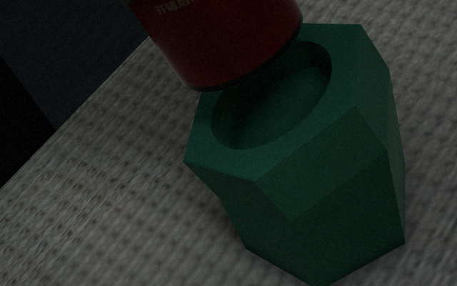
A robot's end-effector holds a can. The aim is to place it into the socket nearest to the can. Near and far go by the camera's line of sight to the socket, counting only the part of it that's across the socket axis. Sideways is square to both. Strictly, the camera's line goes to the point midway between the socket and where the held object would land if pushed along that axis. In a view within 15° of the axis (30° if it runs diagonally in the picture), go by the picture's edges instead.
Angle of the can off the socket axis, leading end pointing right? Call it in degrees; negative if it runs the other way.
-6.2
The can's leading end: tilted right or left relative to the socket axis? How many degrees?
Left, 6.2°
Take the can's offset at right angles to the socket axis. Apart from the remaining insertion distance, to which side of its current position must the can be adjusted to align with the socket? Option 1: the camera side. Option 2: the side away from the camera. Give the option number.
1
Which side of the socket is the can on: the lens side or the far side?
the far side
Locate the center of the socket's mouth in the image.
[269, 93]
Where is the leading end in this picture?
[240, 45]
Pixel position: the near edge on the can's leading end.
[263, 72]
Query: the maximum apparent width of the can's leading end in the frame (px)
139 px
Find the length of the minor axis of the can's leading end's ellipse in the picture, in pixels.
65 px
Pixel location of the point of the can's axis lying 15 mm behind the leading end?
[221, 14]
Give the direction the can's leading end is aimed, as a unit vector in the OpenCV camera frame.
[0.48, 0.68, 0.56]
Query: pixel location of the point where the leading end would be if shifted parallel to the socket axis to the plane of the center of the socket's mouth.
[266, 78]
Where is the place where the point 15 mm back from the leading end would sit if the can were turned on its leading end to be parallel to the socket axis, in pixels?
[218, 17]
